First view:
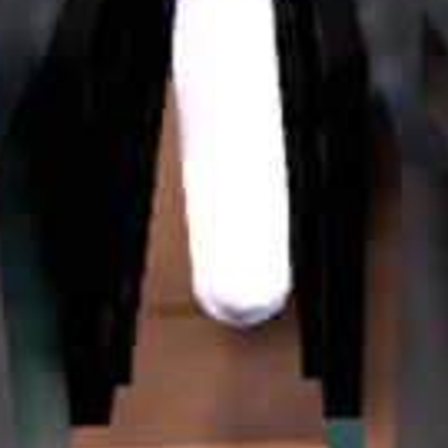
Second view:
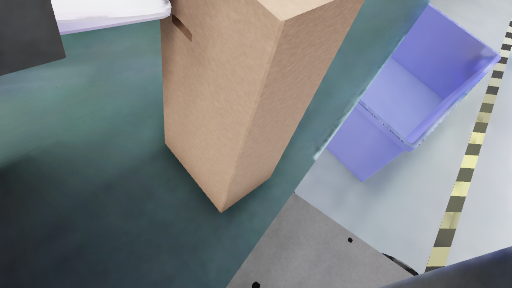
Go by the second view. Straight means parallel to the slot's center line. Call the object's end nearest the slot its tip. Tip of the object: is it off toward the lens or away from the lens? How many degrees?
Away from the lens, 7°
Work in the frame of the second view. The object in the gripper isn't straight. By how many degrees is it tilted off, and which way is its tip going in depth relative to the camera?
7°, tip away from the camera
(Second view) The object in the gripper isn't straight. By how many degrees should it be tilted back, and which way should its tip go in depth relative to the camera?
7°, tip toward the camera
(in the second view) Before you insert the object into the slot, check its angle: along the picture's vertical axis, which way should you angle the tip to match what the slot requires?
Up
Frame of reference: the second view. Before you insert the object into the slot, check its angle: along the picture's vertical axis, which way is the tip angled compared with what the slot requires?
Down
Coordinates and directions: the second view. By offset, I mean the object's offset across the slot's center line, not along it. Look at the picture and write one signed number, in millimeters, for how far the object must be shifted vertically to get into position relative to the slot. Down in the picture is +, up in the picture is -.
+7.9 mm
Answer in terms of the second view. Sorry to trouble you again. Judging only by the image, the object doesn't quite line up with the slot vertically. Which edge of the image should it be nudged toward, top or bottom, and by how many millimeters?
Bottom, 7.9 mm
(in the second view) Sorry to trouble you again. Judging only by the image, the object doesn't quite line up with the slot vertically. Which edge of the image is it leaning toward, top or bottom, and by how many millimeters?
Top, 7.9 mm
